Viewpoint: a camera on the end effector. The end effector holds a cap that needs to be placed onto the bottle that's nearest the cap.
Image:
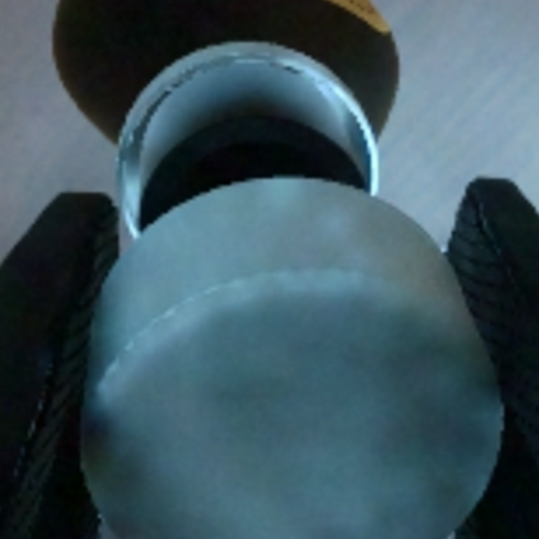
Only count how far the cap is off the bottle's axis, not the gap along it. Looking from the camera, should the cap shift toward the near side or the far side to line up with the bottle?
Far side

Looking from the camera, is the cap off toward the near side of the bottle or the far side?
Near side

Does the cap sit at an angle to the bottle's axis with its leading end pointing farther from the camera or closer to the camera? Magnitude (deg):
Closer, 0.3 degrees

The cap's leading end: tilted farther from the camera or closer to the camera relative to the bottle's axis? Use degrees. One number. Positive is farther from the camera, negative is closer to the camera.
-0.3
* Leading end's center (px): (281, 348)
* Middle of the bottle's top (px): (256, 229)
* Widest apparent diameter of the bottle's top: 236 px
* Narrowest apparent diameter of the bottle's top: 210 px
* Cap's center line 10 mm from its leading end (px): (291, 423)
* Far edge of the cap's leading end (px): (303, 491)
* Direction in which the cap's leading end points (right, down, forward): [-0.10, -0.49, 0.87]
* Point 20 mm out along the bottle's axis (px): (272, 330)
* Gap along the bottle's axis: 2.7 cm
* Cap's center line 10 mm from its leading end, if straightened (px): (293, 423)
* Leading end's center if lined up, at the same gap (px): (279, 373)
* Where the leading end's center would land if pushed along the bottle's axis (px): (257, 208)
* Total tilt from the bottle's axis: 0.7 degrees
